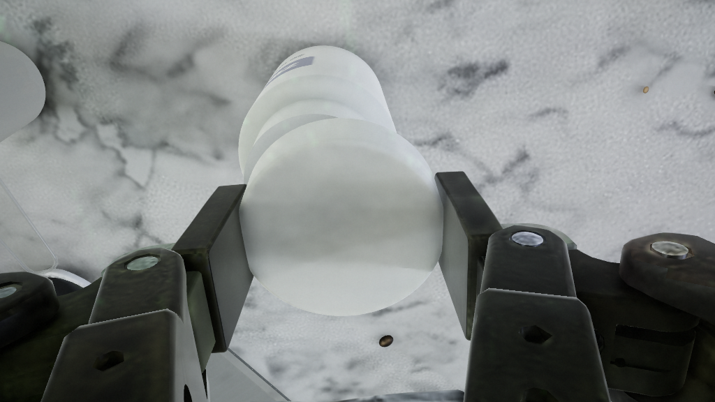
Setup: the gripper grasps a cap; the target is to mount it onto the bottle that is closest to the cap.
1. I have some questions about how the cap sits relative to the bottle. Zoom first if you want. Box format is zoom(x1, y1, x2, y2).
zoom(200, 20, 550, 370)
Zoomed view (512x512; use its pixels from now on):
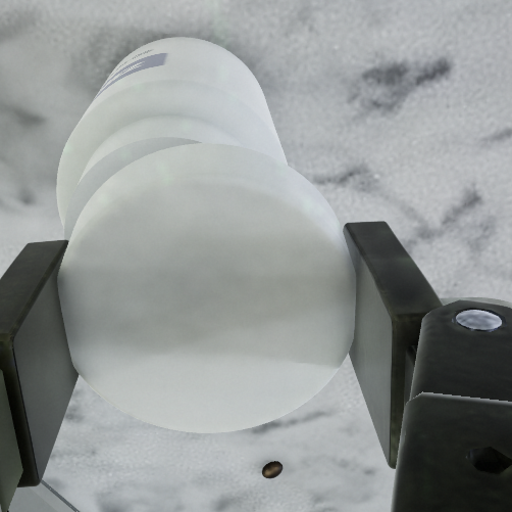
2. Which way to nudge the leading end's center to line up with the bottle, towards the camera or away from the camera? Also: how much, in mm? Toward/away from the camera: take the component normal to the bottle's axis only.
away, 2 mm
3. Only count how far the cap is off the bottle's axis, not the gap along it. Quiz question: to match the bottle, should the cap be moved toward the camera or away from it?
Away from it
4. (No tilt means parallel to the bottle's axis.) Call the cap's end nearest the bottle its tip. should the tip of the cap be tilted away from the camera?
yes
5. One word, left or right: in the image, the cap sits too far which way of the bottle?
right
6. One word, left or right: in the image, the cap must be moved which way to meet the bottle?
left
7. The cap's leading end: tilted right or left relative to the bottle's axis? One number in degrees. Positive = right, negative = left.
0.4
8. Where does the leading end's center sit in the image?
[208, 275]
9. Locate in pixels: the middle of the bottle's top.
[170, 239]
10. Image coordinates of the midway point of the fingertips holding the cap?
[208, 283]
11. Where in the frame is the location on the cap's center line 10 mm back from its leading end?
[208, 307]
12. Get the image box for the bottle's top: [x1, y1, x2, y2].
[64, 136, 275, 330]
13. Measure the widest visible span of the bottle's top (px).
211 px
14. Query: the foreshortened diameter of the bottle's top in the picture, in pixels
192 px
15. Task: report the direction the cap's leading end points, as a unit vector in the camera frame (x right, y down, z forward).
[-0.02, -0.48, 0.88]
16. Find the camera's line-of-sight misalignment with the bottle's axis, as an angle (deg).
22.9°
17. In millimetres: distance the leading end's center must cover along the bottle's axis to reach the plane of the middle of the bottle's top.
20 mm
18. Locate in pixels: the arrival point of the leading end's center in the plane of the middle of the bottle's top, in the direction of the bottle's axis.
[207, 230]
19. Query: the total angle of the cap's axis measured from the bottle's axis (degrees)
4.0°
